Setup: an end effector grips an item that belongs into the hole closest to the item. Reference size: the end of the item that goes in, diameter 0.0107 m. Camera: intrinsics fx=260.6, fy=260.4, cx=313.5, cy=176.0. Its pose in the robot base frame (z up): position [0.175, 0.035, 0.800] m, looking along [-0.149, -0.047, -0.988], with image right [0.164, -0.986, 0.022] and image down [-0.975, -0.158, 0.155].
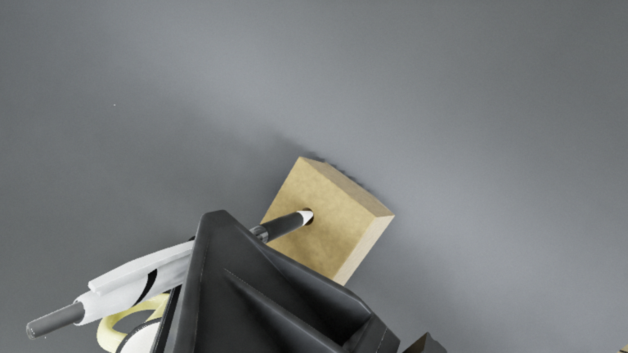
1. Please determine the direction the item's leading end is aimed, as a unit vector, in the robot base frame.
[0.02, -0.50, -0.87]
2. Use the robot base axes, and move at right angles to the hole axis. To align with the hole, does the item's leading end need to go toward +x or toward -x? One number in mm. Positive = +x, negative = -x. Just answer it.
-3.4
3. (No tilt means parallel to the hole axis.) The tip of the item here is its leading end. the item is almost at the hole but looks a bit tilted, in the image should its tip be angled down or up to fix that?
its tip should be angled down.
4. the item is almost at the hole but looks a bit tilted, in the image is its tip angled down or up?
its tip is angled up.
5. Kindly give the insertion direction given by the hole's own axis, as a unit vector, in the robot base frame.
[-0.13, -0.58, -0.80]
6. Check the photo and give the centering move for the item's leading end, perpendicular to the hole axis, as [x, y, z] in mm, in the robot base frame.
[-3.4, 4.0, -2.4]
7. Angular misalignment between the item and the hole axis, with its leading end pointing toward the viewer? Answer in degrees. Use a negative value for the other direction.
-3
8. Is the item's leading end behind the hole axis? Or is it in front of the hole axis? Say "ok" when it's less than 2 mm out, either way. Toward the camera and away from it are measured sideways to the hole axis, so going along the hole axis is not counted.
in front
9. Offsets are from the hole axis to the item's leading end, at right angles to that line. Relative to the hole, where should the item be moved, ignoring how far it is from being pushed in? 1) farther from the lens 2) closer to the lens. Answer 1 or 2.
1
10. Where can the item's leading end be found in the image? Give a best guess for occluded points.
(310, 213)
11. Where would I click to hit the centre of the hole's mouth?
(306, 216)
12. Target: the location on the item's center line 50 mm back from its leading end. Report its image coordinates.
(265, 232)
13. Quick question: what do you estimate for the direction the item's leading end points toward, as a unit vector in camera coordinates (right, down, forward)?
[0.48, -0.08, 0.87]
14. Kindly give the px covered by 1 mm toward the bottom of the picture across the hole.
1.4
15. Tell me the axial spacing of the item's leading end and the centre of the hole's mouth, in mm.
2.2 mm
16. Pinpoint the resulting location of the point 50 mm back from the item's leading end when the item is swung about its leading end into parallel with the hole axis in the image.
(260, 216)
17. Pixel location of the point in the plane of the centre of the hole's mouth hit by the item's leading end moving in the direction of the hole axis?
(312, 213)
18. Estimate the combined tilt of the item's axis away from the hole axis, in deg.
11 degrees
